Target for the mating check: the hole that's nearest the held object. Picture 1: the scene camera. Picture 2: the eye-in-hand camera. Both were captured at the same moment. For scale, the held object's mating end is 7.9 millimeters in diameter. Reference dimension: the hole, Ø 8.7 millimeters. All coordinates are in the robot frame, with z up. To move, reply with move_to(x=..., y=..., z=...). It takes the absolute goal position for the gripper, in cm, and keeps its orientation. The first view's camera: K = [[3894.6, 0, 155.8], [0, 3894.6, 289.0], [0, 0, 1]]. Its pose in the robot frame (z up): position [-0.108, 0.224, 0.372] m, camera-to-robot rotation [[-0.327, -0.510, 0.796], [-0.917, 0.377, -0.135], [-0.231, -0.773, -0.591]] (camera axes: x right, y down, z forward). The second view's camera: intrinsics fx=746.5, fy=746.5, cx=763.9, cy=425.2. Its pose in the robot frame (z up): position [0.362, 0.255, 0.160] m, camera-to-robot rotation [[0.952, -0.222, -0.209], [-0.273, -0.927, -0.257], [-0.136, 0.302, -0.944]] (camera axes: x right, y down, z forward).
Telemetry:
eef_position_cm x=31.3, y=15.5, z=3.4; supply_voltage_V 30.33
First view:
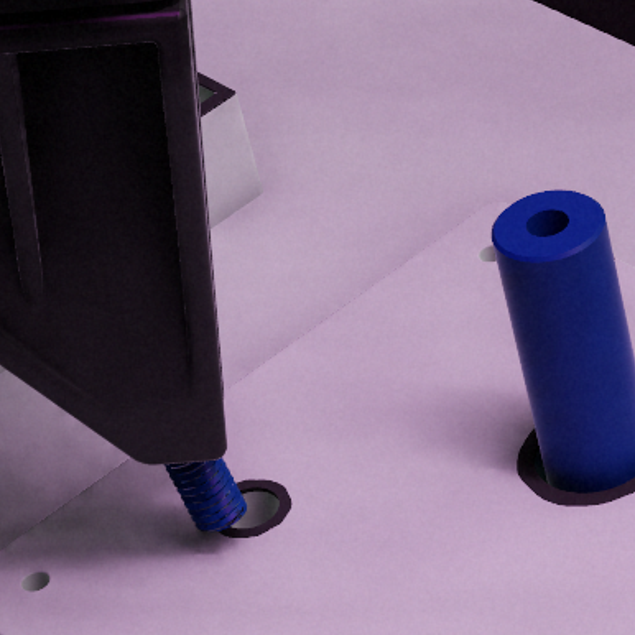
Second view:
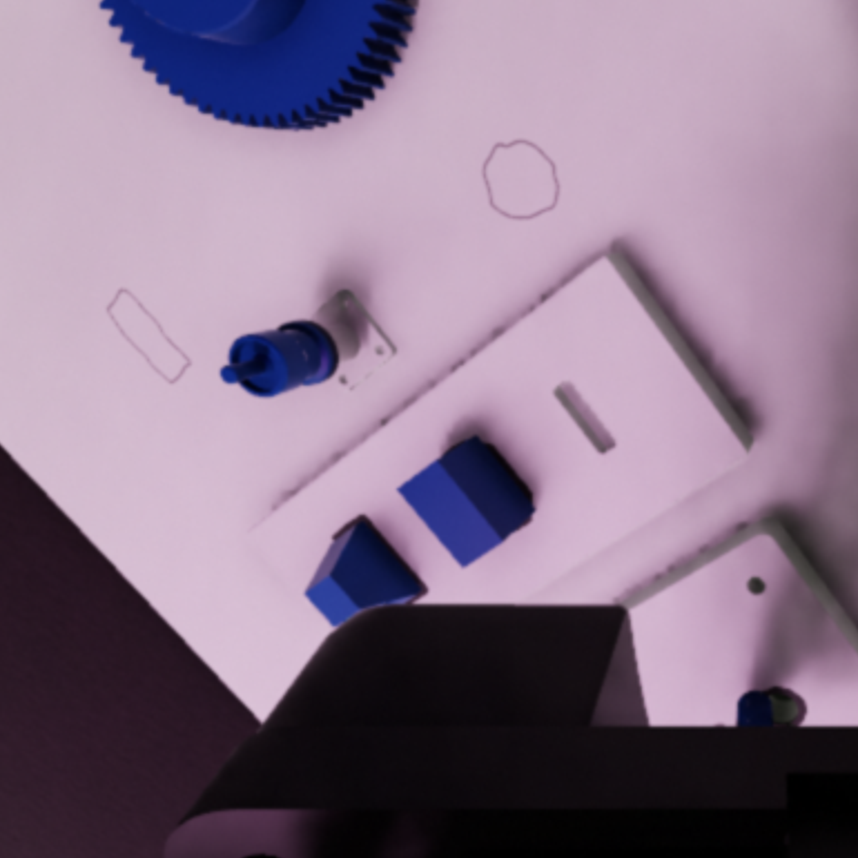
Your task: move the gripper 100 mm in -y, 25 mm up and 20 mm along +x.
move_to(x=33.3, y=5.5, z=5.9)
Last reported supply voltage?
30.33 V
